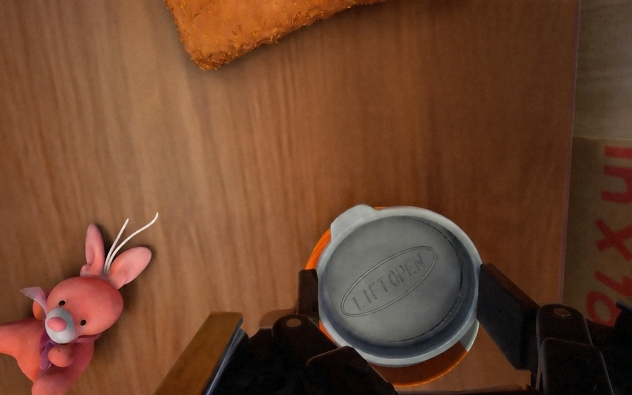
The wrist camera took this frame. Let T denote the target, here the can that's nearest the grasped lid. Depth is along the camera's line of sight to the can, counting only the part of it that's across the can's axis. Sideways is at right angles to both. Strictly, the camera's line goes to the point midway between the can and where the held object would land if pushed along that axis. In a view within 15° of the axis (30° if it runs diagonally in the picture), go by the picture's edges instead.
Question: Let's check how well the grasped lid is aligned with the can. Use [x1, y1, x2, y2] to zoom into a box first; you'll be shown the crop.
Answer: [170, 35, 530, 395]
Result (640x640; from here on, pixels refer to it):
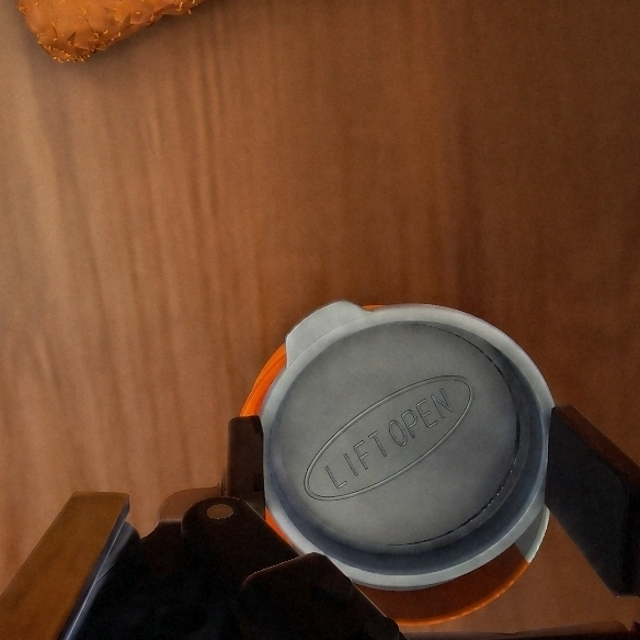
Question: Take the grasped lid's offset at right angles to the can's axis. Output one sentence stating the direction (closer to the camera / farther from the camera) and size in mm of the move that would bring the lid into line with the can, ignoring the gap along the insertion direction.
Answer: Move it 20.7 mm farther from the camera.
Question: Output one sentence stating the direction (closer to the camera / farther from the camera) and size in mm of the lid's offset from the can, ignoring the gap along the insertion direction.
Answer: The lid is 20.7 mm closer to the camera.
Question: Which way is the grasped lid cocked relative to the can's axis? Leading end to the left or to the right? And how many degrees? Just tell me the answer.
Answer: Right, 1°
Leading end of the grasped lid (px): (398, 436)
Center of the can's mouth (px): (418, 509)
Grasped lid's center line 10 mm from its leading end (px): (407, 455)
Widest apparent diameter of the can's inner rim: 260 px
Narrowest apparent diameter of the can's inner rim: 228 px
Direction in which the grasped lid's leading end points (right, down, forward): [-0.02, -0.23, 0.97]
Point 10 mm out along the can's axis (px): (429, 533)
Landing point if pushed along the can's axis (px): (396, 432)
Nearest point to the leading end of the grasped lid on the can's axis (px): (420, 514)
